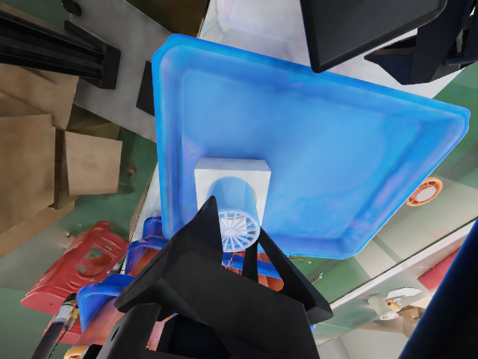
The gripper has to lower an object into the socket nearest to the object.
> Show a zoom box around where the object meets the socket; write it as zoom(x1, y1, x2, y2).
zoom(170, 130, 300, 260)
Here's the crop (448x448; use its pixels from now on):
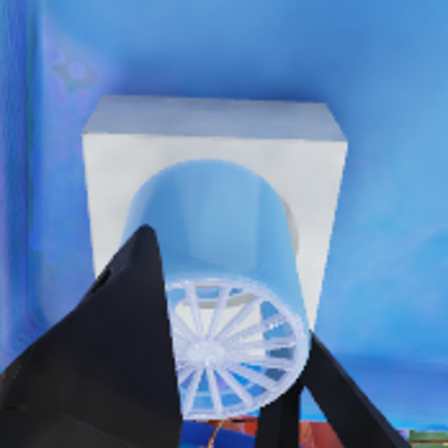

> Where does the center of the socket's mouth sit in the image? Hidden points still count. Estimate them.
(215,245)

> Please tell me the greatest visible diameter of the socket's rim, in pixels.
170

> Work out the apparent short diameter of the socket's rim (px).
137

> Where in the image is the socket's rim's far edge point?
(215,309)

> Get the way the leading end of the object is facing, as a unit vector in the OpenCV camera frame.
[-0.04, -0.48, 0.88]

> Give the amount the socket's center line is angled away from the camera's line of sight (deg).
37

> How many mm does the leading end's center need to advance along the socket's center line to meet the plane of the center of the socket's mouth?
2 mm

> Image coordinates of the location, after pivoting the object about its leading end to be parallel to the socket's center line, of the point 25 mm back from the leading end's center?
(206,277)

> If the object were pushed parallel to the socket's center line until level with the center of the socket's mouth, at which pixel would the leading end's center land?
(206,226)

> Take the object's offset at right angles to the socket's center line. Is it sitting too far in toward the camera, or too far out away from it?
Too far in toward the camera

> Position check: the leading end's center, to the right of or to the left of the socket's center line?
left

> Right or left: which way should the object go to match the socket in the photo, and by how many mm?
Right, 3 mm
